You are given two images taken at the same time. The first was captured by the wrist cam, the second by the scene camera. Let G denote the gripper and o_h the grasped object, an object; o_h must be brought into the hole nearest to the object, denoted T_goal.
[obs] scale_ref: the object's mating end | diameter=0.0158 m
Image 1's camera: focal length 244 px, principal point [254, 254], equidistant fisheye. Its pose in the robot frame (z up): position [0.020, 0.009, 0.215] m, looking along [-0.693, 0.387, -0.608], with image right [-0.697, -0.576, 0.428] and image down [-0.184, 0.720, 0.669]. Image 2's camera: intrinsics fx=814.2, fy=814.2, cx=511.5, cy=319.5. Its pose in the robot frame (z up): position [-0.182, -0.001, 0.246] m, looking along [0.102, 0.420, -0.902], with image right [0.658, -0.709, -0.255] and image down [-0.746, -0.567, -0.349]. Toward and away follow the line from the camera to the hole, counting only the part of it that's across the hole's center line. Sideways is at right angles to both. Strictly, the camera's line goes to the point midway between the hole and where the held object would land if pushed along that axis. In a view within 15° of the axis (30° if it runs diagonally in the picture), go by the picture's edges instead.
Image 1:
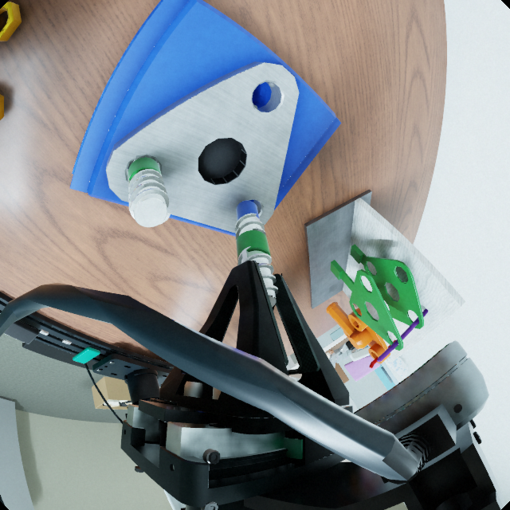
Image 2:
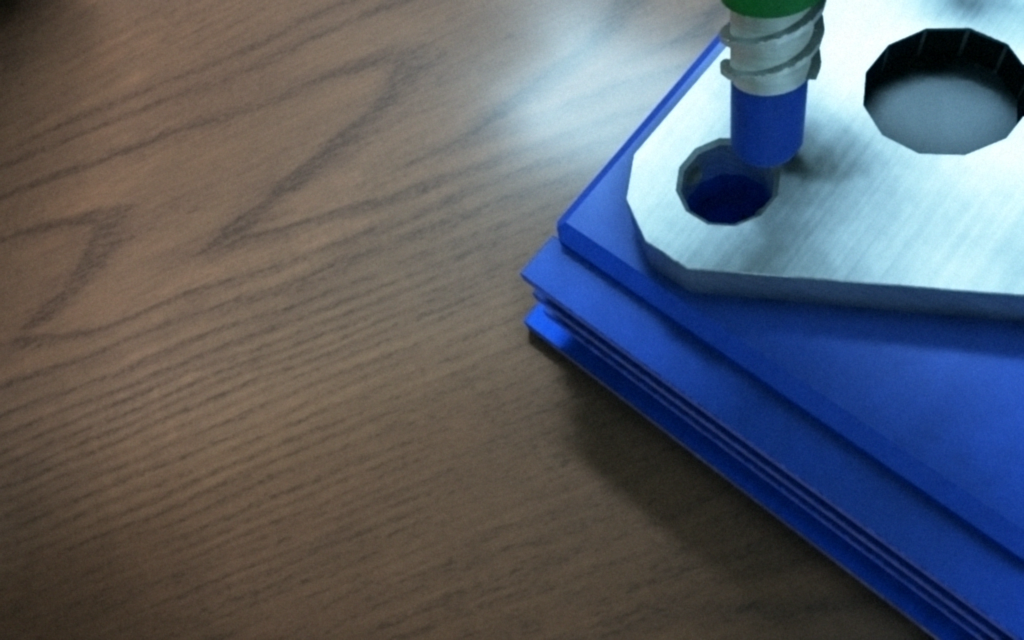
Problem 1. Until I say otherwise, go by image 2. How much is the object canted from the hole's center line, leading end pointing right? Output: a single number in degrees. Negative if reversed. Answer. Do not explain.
-0.6
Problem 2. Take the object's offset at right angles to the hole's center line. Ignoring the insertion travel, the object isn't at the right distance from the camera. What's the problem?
It's too far from the camera.
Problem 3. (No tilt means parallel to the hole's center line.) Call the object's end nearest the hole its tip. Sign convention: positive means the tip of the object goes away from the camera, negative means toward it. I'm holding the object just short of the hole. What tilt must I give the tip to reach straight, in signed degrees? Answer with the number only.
18.8
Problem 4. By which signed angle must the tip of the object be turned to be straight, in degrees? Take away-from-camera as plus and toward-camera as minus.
+18.8°
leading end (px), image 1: [246, 207]
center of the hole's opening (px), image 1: [250, 211]
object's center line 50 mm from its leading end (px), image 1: [253, 254]
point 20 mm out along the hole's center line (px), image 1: [261, 226]
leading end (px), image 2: [765, 149]
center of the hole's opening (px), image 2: [727, 180]
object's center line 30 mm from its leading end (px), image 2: [771, 31]
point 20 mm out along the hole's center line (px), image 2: [725, 133]
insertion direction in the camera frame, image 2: [0.26, 0.35, 0.90]
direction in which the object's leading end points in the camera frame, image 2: [0.20, 0.63, 0.75]
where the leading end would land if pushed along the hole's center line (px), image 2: [765, 159]
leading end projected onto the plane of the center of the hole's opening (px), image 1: [244, 204]
